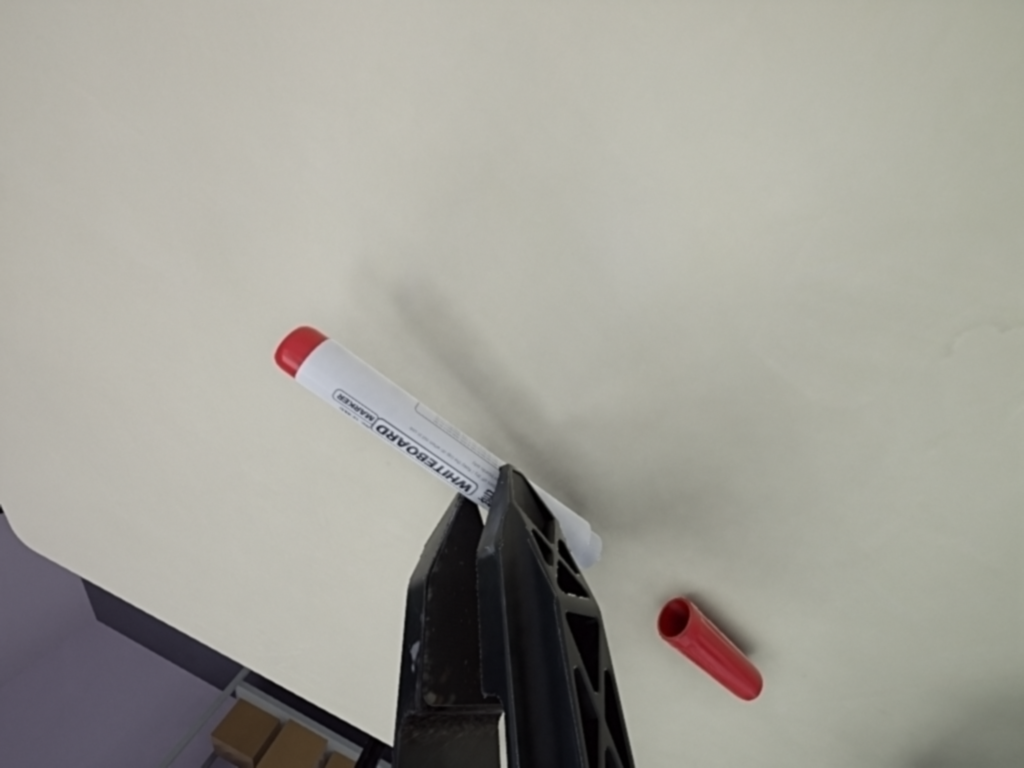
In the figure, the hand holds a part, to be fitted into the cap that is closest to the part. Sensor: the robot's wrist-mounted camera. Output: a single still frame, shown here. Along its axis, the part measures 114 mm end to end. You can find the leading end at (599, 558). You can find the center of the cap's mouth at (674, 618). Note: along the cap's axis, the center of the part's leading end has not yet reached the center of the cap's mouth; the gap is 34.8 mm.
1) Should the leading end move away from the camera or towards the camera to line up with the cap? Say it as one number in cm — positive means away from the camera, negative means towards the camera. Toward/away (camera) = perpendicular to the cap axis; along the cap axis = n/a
0.3

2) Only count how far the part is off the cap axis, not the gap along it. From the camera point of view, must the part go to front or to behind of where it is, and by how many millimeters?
To behind, 3 mm

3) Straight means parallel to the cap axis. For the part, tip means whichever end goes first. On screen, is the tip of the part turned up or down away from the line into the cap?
up

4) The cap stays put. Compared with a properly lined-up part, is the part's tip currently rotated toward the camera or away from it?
The tip is rotated 8° away from the camera.

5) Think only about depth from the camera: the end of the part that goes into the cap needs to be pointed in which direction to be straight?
Toward the camera
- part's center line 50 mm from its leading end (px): (478, 473)
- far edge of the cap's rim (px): (663, 609)
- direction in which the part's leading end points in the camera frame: [0.77, 0.60, 0.20]
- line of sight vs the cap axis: 52°
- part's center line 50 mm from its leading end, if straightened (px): (484, 458)
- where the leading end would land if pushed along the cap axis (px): (676, 626)
